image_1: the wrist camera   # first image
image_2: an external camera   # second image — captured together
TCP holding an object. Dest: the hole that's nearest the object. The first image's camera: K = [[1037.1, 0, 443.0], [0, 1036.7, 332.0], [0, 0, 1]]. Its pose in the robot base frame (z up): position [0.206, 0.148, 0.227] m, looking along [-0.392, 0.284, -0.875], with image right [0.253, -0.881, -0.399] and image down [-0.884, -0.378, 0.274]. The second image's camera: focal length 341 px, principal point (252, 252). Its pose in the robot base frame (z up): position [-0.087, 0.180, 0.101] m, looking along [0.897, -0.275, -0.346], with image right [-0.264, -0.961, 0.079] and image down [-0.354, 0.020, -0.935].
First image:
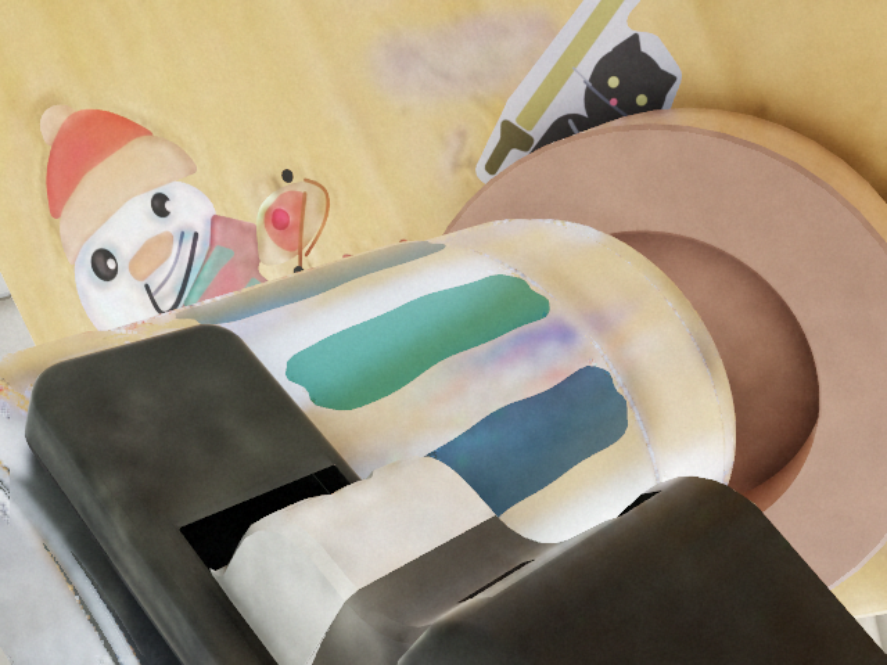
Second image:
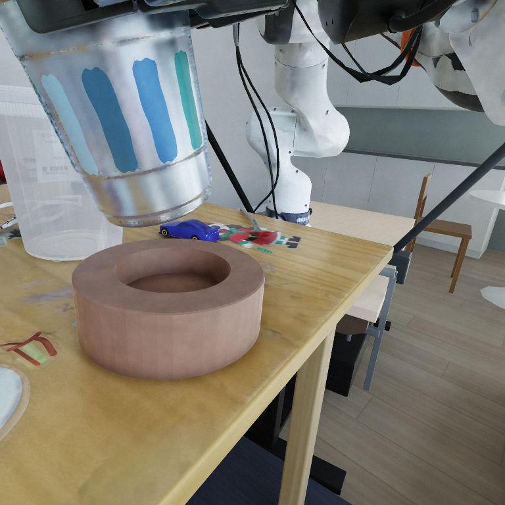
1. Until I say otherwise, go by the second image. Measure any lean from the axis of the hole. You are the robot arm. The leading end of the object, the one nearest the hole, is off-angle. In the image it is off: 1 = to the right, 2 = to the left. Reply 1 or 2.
1
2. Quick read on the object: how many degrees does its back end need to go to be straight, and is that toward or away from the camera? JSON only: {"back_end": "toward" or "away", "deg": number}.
{"back_end": "away", "deg": 11}
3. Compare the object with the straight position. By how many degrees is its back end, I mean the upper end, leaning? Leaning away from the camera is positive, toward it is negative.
-11°
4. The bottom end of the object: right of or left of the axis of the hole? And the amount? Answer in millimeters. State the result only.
left, 8.8 mm
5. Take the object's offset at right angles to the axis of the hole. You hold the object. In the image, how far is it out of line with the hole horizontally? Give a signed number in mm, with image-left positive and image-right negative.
+8.8 mm
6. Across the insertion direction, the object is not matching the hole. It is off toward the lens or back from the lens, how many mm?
Back from the lens, 10.7 mm.
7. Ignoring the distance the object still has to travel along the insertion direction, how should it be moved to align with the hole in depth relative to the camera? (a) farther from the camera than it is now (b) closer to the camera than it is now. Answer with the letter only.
b
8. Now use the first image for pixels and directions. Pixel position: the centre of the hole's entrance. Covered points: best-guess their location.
(646, 391)
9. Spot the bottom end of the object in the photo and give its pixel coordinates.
(574, 391)
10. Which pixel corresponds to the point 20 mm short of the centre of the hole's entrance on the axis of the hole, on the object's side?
(623, 424)
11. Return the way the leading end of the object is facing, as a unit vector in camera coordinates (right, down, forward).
[0.66, -0.32, 0.68]
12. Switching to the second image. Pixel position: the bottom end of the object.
(159, 201)
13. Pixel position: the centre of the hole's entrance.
(174, 266)
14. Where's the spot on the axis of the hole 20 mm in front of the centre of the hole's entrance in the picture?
(174, 236)
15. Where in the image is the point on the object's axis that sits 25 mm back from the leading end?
(146, 162)
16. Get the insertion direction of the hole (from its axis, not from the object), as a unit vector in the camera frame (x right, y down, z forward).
[-0.08, 0.94, 0.35]
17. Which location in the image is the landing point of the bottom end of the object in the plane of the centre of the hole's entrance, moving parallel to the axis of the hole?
(160, 260)
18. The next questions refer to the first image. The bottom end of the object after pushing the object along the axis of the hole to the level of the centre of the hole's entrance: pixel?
(626, 332)
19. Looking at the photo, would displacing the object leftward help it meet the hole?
No
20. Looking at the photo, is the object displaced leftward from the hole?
Yes
